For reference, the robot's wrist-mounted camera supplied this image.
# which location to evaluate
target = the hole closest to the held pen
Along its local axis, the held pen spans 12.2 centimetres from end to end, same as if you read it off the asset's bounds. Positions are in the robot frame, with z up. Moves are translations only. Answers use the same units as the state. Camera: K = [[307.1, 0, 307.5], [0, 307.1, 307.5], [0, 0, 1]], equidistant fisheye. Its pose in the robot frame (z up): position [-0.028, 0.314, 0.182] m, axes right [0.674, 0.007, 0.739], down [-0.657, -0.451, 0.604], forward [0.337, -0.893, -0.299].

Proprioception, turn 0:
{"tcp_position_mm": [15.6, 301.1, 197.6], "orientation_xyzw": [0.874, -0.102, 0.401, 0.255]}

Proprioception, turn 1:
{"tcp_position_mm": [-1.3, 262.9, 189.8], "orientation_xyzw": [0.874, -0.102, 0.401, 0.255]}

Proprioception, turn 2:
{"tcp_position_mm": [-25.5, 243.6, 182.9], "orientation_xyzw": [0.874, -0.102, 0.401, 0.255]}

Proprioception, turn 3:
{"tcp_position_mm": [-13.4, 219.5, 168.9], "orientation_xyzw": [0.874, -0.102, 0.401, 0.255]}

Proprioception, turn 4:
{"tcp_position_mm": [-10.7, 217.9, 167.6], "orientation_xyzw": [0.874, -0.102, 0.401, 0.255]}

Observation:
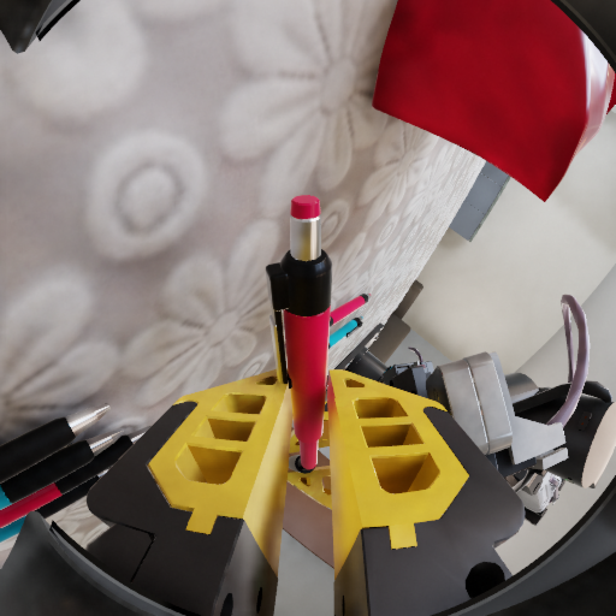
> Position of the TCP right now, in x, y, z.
[-10.7, 217.9, 167.6]
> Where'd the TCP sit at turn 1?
[-1.3, 262.9, 189.8]
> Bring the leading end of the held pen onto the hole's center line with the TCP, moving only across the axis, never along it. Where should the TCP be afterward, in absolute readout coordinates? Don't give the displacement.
[-11.4, 218.0, 167.8]
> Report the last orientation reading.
[0.874, -0.102, 0.401, 0.255]
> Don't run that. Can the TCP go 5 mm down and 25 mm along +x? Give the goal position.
[14.3, 217.9, 162.6]
